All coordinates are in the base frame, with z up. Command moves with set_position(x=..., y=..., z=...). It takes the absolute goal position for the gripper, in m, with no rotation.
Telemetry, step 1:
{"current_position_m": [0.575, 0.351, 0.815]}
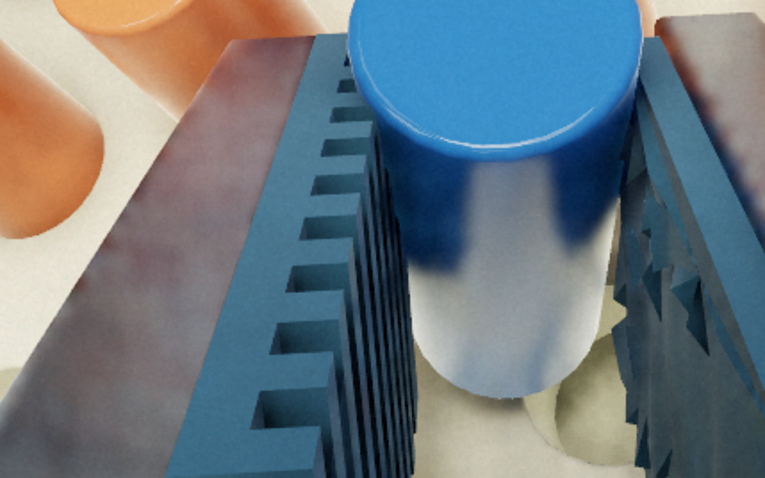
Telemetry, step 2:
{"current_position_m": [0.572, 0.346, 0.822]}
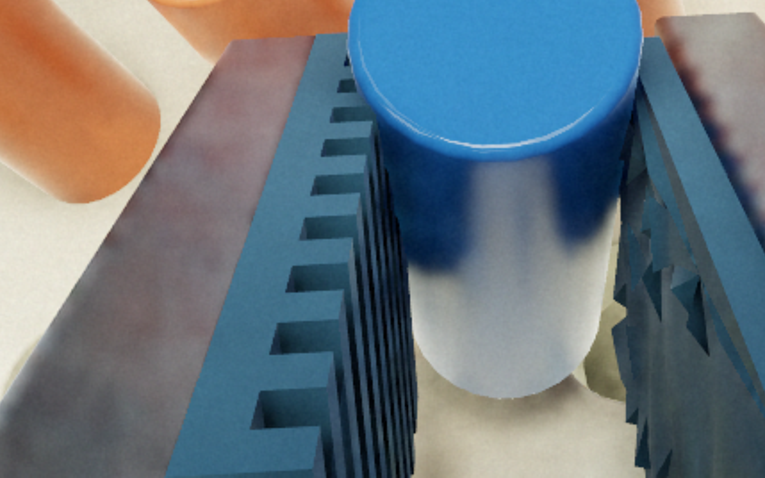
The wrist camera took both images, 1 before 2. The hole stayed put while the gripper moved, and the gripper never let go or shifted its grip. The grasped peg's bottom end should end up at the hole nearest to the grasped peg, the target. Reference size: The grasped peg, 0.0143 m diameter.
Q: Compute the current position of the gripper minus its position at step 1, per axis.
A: [-0.003, -0.005, 0.007]

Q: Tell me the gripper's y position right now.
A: 0.346
